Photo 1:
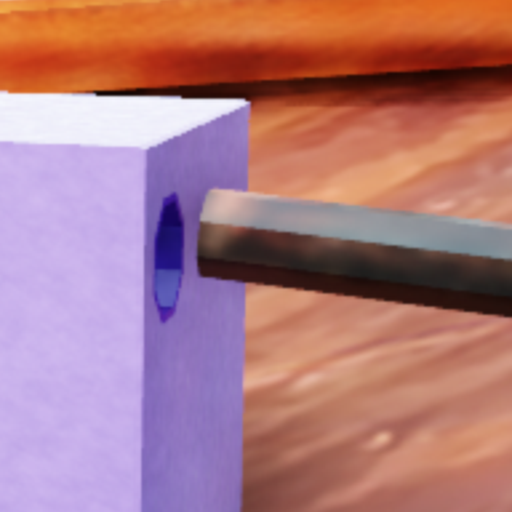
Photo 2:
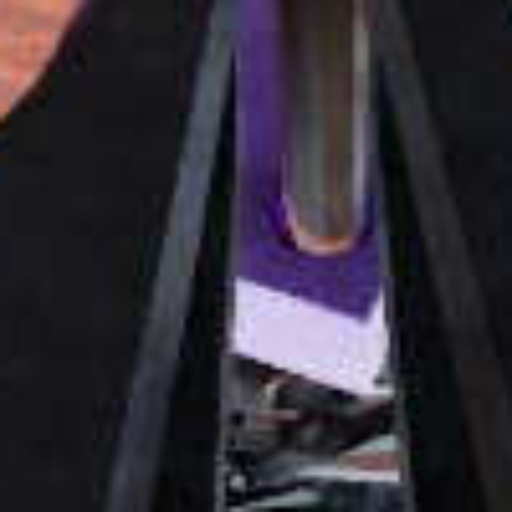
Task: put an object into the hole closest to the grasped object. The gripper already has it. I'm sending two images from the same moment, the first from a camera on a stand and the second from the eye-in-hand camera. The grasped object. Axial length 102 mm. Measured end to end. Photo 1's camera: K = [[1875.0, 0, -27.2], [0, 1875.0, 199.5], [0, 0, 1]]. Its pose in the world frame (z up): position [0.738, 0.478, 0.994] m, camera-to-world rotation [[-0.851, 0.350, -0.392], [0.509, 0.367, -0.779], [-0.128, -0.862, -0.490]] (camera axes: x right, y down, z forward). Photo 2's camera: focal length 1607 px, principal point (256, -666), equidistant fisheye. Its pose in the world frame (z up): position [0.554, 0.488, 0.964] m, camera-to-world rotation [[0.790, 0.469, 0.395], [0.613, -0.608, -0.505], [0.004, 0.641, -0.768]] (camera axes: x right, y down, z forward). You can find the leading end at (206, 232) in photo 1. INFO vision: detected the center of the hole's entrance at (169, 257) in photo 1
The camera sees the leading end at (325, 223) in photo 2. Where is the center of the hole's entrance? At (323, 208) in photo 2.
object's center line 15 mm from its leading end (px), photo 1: (384, 254)
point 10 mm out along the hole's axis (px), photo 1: (284, 264)
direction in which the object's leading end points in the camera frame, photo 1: [-0.95, -0.12, 0.30]
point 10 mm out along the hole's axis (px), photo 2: (321, 177)
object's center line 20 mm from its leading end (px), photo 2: (322, 142)
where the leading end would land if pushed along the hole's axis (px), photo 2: (326, 234)
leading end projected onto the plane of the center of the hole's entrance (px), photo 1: (166, 230)
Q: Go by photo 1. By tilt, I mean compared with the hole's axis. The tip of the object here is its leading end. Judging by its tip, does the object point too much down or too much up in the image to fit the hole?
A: up
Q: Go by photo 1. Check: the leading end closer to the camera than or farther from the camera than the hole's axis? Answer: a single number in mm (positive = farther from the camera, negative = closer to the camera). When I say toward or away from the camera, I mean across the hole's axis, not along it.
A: -2
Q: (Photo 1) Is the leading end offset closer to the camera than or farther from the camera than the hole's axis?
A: closer
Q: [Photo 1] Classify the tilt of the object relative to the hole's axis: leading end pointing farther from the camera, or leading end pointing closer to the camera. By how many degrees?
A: 2 degrees closer
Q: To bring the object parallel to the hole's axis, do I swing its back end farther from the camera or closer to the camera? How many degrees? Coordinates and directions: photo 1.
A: 2 degrees closer
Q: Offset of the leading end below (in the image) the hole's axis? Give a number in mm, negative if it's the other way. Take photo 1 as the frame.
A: -2
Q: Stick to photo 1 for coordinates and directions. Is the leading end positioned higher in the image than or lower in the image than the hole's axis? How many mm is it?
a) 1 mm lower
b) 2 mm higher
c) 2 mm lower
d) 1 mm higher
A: b
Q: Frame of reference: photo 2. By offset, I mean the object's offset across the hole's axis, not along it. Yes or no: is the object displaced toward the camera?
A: Yes
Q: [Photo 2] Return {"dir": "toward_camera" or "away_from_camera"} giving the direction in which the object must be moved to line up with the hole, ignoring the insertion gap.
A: {"dir": "away_from_camera"}
